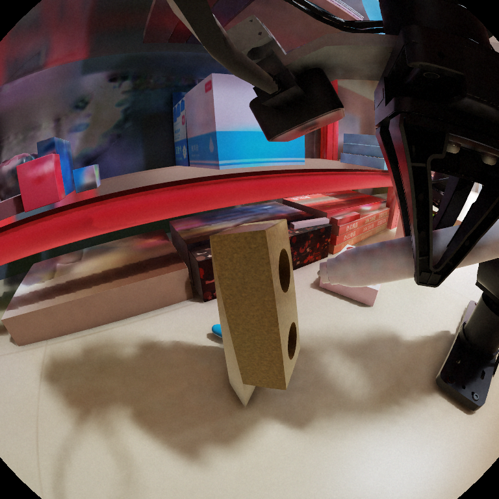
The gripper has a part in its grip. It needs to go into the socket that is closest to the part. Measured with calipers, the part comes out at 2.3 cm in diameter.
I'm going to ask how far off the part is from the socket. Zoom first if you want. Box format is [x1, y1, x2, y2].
[250, 150, 450, 350]
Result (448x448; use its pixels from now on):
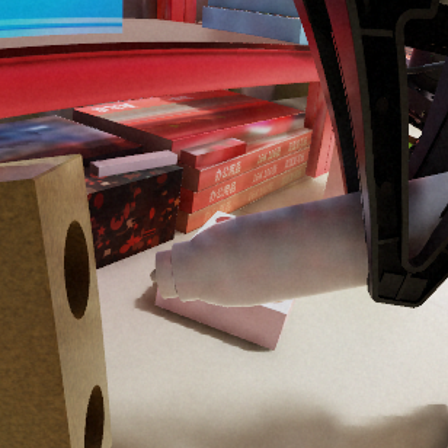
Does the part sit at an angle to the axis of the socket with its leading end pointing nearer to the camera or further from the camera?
further
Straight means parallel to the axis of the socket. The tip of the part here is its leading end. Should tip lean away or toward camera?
toward
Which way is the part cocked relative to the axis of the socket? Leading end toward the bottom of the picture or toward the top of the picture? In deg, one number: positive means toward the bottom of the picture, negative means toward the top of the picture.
6
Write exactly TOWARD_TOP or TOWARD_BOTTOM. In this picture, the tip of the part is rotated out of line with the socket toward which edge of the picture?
TOWARD_BOTTOM
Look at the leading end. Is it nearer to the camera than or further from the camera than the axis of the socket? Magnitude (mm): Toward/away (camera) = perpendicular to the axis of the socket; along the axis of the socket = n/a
further, 1 mm
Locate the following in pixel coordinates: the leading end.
(150, 276)
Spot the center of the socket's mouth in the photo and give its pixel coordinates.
(78, 269)
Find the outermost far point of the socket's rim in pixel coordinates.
(89, 269)
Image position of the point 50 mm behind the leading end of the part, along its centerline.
(335, 244)
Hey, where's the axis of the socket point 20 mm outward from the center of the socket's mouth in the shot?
(150, 266)
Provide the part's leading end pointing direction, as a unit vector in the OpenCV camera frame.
[-0.84, 0.18, 0.51]
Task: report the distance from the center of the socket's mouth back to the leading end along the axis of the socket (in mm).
20 mm
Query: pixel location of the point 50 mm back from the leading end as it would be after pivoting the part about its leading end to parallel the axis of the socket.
(332, 265)
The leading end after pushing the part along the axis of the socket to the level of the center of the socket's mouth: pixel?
(79, 280)
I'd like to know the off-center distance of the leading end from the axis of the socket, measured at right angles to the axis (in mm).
3 mm
